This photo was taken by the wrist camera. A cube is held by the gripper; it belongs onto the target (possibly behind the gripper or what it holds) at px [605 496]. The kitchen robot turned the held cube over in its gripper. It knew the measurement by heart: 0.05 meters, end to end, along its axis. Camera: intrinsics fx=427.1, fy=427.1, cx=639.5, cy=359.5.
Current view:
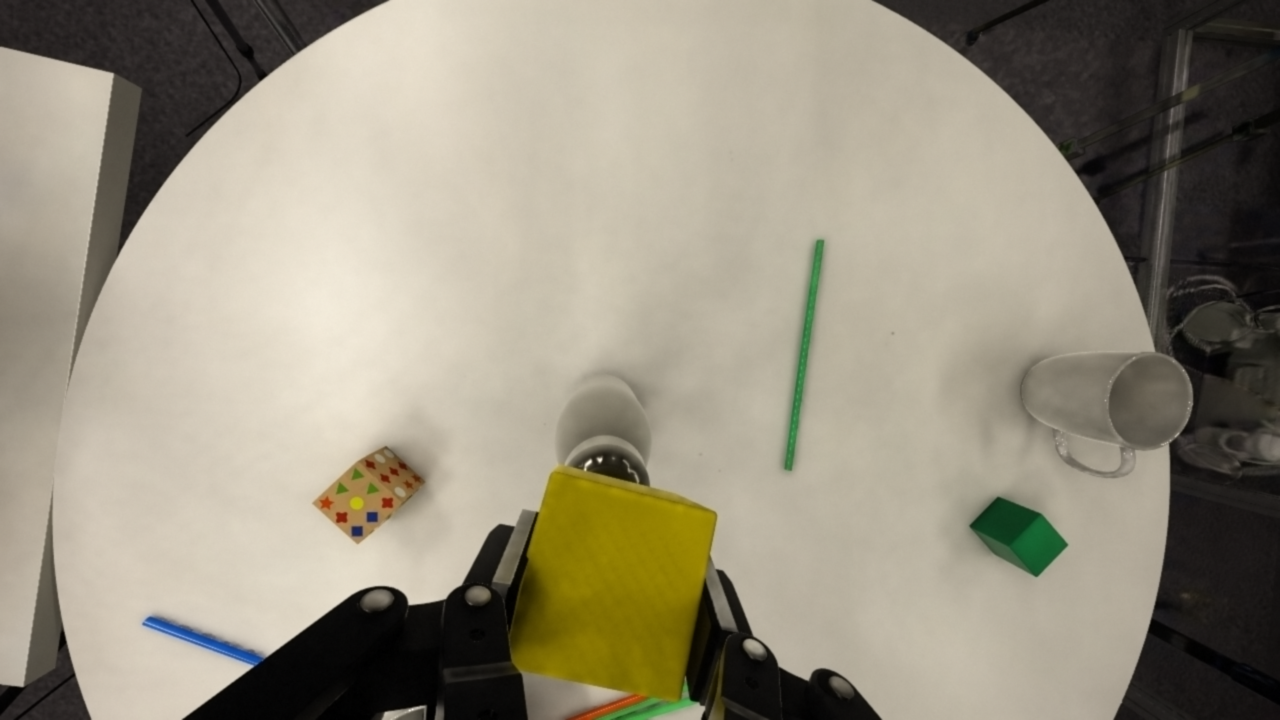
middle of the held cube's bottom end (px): (602, 543)
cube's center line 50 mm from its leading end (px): (614, 584)
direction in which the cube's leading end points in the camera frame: [-0.15, 0.20, 0.97]
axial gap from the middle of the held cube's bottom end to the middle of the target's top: 30.1 mm
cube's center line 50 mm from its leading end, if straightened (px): (603, 633)
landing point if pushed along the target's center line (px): (601, 511)

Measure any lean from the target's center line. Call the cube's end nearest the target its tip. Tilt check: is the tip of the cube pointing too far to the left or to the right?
left

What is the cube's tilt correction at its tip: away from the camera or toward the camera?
The tip needs 14° toward the camera.

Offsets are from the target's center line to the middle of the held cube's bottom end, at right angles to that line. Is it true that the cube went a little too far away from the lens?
Yes

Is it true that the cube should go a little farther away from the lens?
No

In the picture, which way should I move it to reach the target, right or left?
right

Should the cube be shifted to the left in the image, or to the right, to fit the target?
It should be shifted to the right.

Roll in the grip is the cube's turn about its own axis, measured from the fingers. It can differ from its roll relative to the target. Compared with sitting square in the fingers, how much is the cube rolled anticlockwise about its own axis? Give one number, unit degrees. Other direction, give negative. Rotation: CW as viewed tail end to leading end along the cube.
-2
